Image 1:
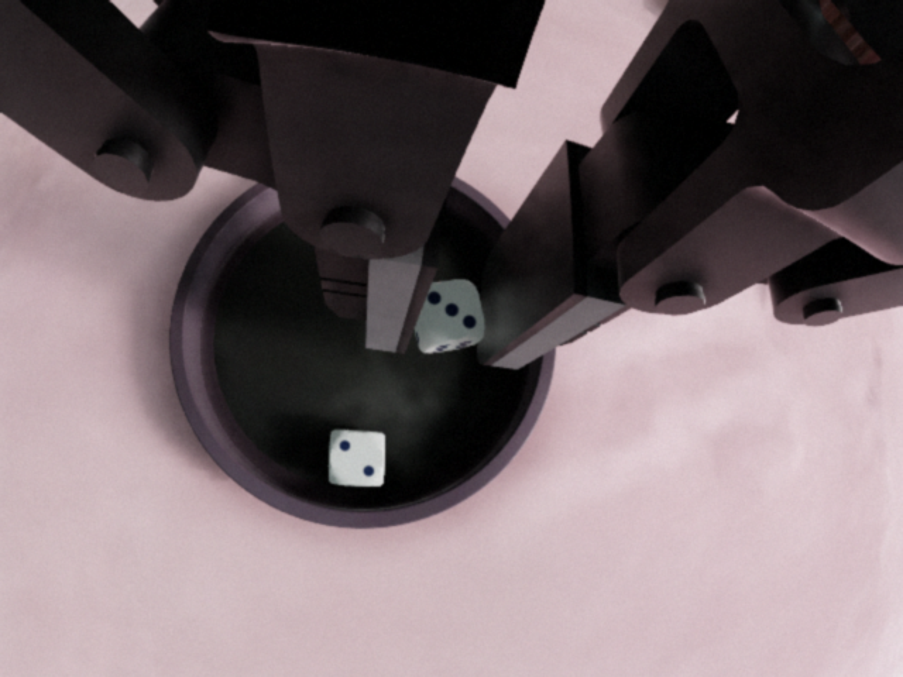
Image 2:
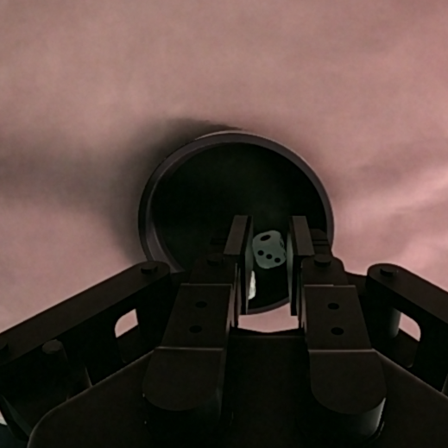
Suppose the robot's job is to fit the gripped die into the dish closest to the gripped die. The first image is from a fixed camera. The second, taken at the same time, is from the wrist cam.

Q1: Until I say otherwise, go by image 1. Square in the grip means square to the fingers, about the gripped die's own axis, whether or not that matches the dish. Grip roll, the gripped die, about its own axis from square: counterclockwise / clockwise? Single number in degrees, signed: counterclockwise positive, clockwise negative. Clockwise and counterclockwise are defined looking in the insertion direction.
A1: 17.6
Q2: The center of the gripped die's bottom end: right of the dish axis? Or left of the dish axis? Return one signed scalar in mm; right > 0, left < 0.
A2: 15.0
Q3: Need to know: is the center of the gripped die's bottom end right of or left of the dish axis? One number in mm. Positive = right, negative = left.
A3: 15.0
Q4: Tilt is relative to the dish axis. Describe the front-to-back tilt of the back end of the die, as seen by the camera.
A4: Leaning toward the camera
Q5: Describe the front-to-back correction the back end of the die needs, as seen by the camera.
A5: Leaning away from the camera
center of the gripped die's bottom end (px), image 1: (441,323)
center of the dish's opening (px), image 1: (363,315)
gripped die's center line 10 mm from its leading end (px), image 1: (451,310)
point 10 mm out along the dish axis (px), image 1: (363,298)
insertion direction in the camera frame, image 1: [-0.20, 0.26, 0.94]
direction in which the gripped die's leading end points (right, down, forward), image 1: [-0.19, 0.18, 0.97]
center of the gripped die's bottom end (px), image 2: (269,242)
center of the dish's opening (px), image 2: (233,233)
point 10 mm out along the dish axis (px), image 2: (231,243)
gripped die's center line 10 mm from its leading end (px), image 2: (269,255)
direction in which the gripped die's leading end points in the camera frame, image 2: [0.05, -0.44, 0.90]
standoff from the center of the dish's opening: 6.0 mm
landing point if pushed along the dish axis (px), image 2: (270,236)
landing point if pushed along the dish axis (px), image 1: (436,332)
